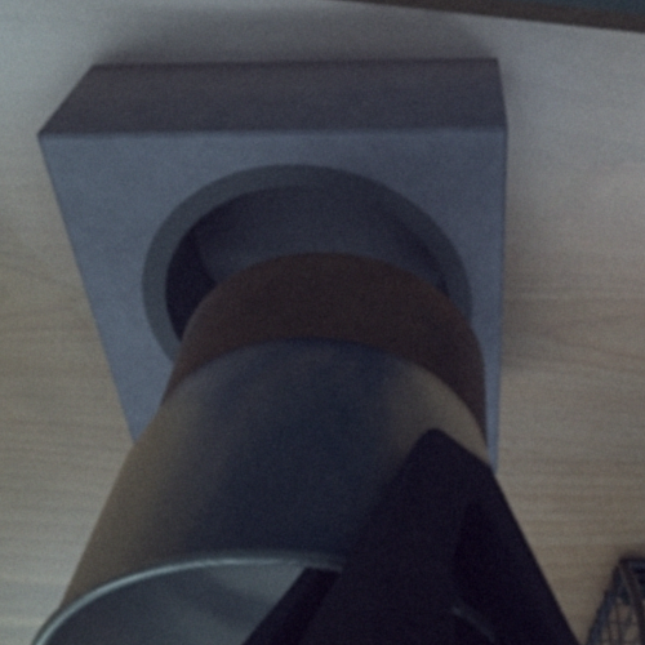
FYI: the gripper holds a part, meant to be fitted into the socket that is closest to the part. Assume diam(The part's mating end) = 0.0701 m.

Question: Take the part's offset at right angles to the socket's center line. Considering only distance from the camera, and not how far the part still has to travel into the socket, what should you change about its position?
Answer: Move it farther from the camera
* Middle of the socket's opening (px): (308, 311)
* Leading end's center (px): (334, 376)
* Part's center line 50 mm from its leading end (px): (308, 552)
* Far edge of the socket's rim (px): (293, 413)
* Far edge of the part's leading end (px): (316, 479)
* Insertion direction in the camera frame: [-0.01, -0.61, 0.79]
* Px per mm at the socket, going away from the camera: 3.1
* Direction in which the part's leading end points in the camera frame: [0.00, -0.60, 0.80]
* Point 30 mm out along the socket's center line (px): (294, 389)
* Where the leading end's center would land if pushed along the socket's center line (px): (344, 303)
